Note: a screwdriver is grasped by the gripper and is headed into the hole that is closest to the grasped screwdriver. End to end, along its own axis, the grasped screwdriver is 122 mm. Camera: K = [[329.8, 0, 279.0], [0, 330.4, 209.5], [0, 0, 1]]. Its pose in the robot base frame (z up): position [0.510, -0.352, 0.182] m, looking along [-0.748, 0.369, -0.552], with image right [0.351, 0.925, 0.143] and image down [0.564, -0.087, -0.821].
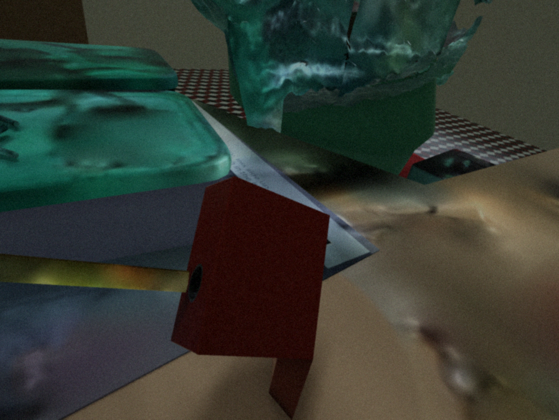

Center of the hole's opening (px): [195, 282]
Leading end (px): [188, 281]
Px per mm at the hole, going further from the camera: 1.4
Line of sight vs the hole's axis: 65 deg
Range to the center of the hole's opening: 10.8 cm
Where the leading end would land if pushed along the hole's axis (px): [194, 282]
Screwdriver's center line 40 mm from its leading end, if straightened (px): [33, 254]
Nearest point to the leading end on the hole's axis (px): [188, 281]
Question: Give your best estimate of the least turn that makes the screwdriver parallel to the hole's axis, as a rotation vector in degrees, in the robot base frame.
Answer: [-6, 0, -1]
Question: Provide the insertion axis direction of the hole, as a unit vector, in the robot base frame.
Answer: [0.00, 0.90, -0.45]
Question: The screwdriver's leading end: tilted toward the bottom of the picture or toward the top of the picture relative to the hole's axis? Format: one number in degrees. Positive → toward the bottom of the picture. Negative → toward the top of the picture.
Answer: -5
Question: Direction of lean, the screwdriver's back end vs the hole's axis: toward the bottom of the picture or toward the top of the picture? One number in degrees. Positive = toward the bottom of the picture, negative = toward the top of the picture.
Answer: 5
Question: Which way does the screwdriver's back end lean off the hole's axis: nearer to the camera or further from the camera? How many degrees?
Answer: Further, 3 deg
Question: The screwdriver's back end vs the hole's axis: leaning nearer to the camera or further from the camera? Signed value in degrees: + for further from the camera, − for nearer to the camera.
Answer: 3
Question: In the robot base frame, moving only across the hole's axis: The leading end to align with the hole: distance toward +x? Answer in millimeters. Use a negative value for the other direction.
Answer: 0
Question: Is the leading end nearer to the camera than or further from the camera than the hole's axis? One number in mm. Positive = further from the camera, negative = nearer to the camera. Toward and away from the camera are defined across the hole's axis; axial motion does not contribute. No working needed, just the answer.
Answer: 1
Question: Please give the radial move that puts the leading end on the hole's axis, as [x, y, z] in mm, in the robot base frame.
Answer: [0.3, 0.2, 0.3]
